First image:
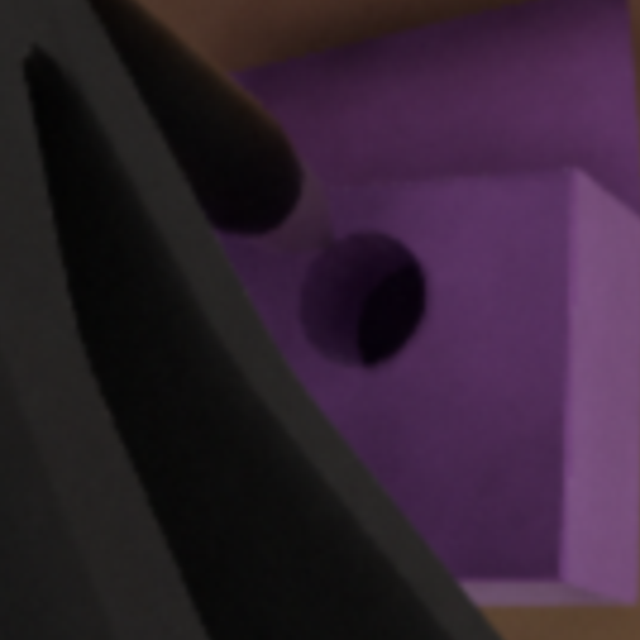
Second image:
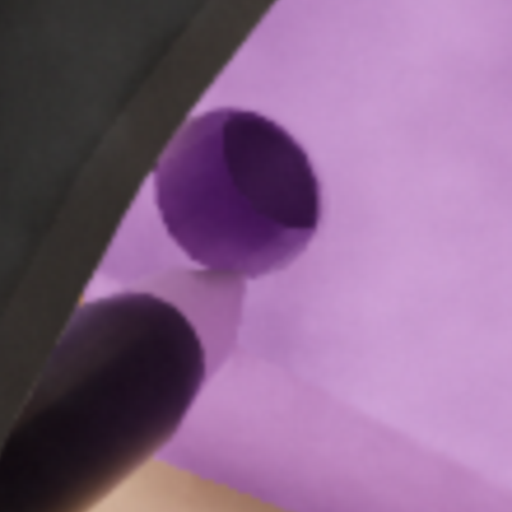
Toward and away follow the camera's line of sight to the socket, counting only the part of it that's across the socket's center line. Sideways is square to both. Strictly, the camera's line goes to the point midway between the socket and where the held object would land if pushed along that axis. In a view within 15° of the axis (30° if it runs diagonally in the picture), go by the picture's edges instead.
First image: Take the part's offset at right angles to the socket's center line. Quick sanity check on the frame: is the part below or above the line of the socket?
Above
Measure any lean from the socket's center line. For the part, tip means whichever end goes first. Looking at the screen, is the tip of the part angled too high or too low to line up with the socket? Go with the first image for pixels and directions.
Too low
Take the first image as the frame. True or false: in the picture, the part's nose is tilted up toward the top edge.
False
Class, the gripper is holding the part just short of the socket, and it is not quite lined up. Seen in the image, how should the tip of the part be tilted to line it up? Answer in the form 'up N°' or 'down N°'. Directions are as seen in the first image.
up 4.3°
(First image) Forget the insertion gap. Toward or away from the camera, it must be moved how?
Toward the camera
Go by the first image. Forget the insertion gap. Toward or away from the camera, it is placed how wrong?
Too far away from the camera
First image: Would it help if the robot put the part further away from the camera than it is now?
No
